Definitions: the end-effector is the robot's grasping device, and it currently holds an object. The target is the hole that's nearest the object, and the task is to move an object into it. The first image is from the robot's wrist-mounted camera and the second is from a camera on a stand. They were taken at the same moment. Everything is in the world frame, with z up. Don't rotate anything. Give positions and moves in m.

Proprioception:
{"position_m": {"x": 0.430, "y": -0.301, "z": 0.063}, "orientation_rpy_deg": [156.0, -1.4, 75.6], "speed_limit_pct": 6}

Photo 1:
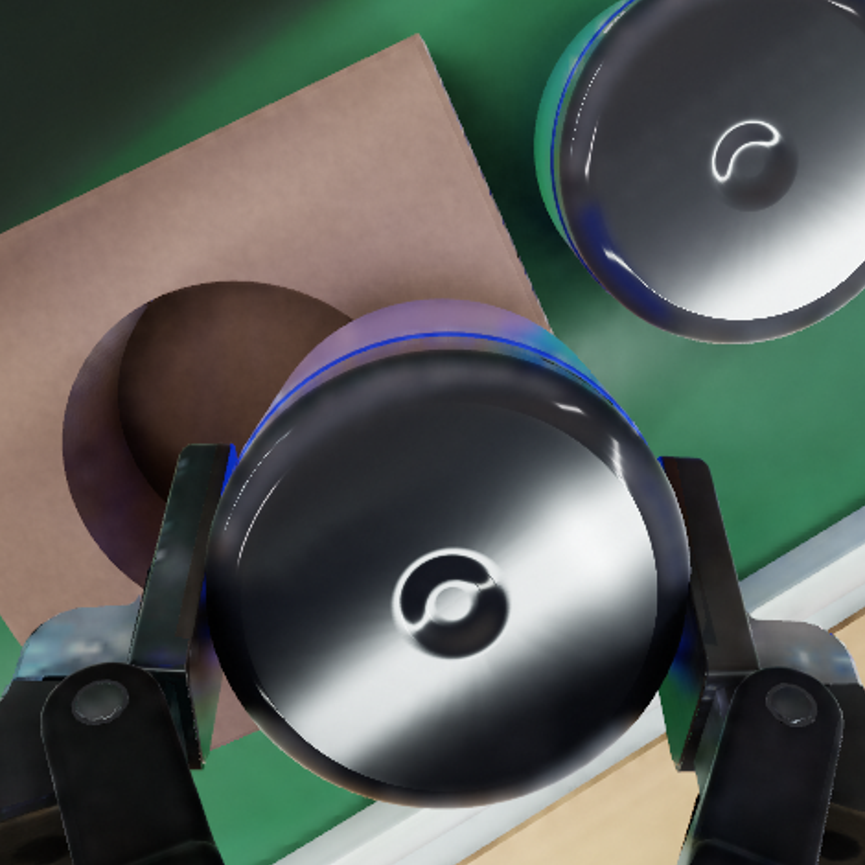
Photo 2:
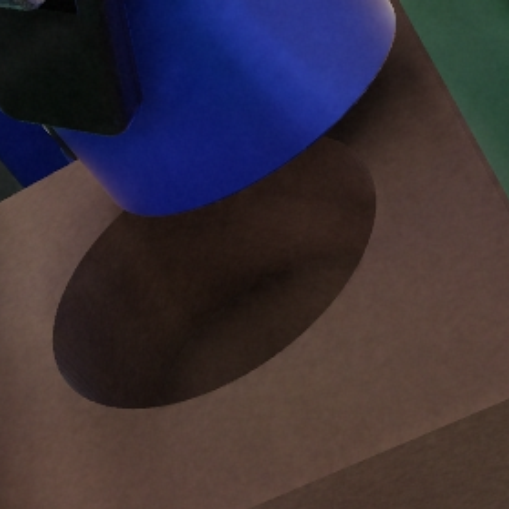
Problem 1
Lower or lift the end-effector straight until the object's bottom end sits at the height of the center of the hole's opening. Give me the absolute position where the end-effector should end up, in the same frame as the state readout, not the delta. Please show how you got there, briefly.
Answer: Now at {"x": 0.430, "y": -0.301, "z": 0.063}
Move by {"x": 0.000, "y": 0.000, "z": -0.007}
x: 0.430 + 0.000 = 0.430
y: -0.301 + 0.000 = -0.301
z: 0.063 - 0.007 = 0.056
Answer: {"x": 0.430, "y": -0.301, "z": 0.056}
